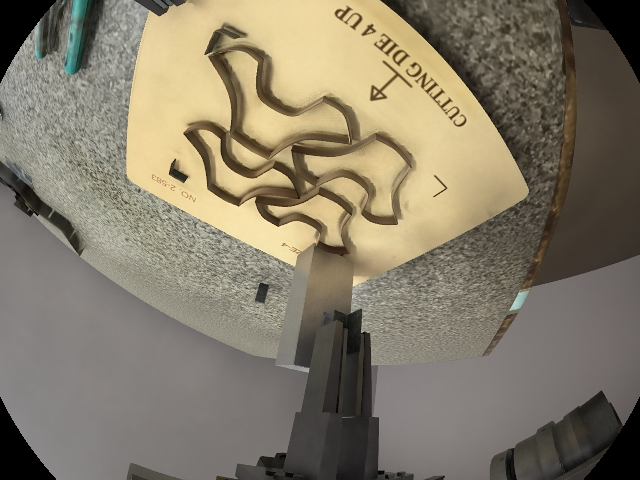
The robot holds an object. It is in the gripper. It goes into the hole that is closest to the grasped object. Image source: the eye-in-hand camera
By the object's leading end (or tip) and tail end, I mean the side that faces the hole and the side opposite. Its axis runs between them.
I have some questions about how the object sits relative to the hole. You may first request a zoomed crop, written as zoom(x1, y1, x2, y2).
zoom(260, 290, 370, 400)
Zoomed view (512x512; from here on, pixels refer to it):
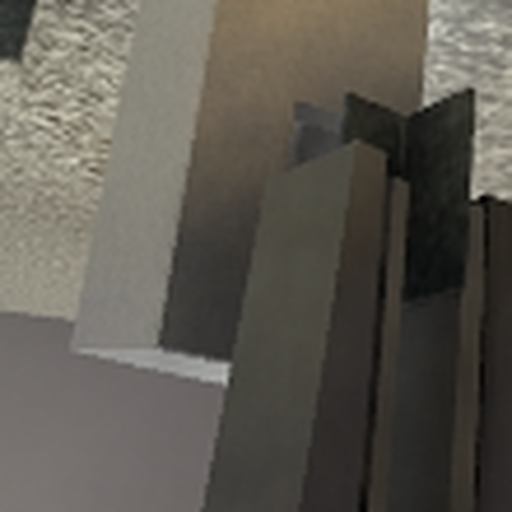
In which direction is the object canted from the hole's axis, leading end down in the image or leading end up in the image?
down
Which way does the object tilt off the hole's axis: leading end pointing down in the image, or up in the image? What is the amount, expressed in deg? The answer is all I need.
down, 6°
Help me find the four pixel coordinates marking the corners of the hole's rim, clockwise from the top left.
[295, 99], [371, 125], [348, 325], [266, 306]
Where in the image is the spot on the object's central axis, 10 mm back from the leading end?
[427, 179]
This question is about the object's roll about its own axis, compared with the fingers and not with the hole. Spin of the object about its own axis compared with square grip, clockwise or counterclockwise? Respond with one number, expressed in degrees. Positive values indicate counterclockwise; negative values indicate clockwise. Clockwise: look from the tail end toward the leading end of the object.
0
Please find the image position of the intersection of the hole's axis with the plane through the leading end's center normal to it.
[425, 187]
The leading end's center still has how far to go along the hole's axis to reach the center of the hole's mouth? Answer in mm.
20.5 mm
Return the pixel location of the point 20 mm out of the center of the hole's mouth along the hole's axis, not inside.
[422, 188]
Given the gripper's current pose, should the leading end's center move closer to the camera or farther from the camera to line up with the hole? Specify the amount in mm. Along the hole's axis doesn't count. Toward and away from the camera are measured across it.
farther, 9.1 mm
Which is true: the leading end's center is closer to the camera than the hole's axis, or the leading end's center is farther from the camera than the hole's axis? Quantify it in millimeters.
closer, 9.1 mm
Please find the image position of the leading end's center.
[366, 203]
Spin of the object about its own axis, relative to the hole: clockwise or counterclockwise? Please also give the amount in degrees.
clockwise, 4°
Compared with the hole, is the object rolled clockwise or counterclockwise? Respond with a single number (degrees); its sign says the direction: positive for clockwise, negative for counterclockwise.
4
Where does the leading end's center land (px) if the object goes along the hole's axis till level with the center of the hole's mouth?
[265, 226]
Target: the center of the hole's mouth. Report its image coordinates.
[322, 212]
